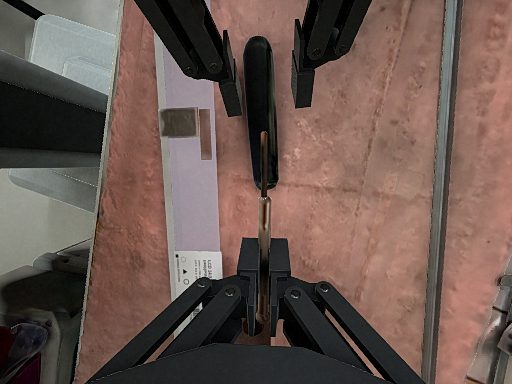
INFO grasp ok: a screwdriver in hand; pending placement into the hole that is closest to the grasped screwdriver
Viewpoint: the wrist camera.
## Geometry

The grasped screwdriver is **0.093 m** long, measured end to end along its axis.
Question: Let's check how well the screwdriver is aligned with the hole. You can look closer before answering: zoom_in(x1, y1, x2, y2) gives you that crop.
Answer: zoom_in(210, 270, 310, 370)
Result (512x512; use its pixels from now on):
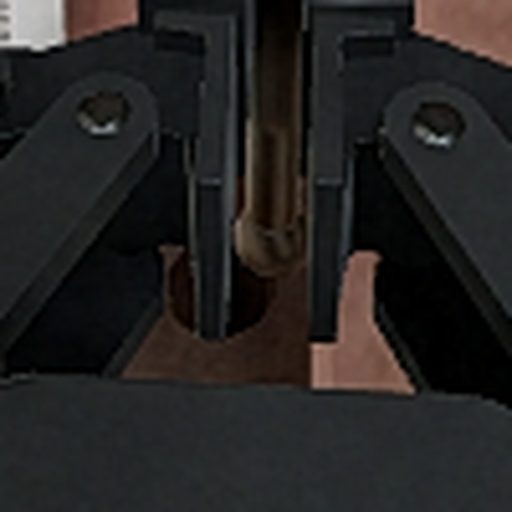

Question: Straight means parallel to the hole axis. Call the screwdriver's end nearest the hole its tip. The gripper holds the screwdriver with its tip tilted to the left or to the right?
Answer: The tip is tilted to the left.

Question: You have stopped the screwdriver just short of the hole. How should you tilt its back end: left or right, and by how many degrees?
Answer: Left, 4°

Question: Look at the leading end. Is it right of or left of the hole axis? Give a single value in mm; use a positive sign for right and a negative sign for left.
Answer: 5.9

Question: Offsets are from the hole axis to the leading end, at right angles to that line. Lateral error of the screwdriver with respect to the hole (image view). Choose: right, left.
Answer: Right

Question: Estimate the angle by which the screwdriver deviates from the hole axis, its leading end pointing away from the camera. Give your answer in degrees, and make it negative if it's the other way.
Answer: 3

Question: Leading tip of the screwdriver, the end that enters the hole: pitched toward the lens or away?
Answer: Away

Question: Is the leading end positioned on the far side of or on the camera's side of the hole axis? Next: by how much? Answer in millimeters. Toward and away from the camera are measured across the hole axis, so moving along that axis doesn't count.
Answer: camera's side, 0.9 mm

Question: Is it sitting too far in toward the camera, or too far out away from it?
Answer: Too far in toward the camera
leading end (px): (274,244)
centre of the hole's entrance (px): (220,284)
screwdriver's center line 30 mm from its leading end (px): (276,17)
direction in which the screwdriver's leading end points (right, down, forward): [0.01, 0.90, 0.43]
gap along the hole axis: 5.7 mm
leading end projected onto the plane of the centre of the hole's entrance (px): (278,285)
